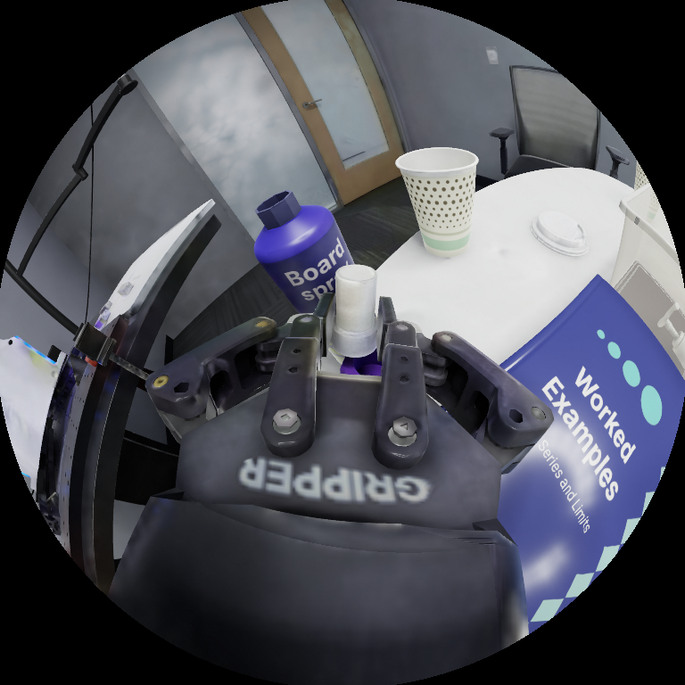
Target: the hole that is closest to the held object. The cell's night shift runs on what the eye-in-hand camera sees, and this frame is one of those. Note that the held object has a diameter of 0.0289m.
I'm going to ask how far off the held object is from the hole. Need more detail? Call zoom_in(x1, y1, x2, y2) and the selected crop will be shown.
zoom_in(290, 250, 460, 420)
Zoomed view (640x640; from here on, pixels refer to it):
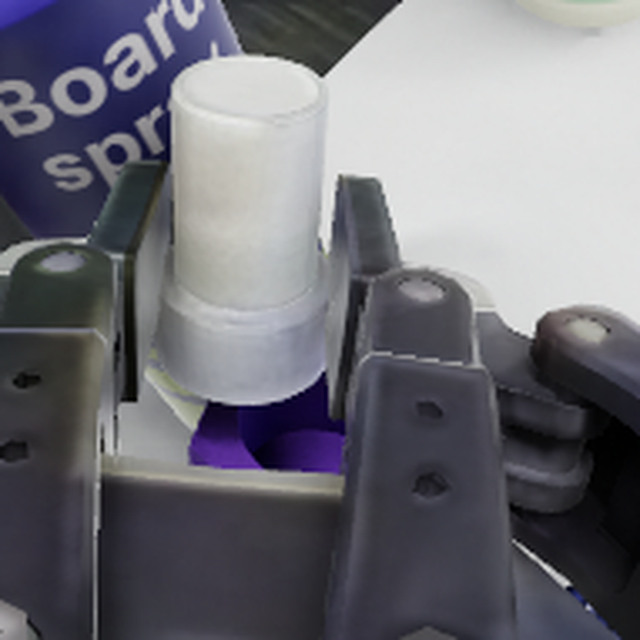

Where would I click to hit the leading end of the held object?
[242, 344]

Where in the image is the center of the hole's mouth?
[327, 418]

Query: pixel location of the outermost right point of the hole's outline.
[416, 425]

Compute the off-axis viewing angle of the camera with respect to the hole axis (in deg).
39

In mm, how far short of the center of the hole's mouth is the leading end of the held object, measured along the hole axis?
9.8 mm

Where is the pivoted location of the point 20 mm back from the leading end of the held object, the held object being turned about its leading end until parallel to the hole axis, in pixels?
[245, 254]

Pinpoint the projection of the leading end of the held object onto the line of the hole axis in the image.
[332, 381]

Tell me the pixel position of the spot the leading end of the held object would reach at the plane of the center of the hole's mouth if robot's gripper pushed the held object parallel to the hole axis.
[241, 382]

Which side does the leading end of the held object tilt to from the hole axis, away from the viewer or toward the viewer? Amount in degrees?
5° toward

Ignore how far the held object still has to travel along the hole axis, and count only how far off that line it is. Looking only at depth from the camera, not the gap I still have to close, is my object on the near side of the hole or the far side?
It's on the far side.

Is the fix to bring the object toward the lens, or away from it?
Toward the lens, 6.3 mm.

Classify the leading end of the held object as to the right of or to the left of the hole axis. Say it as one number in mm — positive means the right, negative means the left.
-15.1

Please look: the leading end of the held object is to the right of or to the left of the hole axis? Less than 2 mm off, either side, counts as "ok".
Left
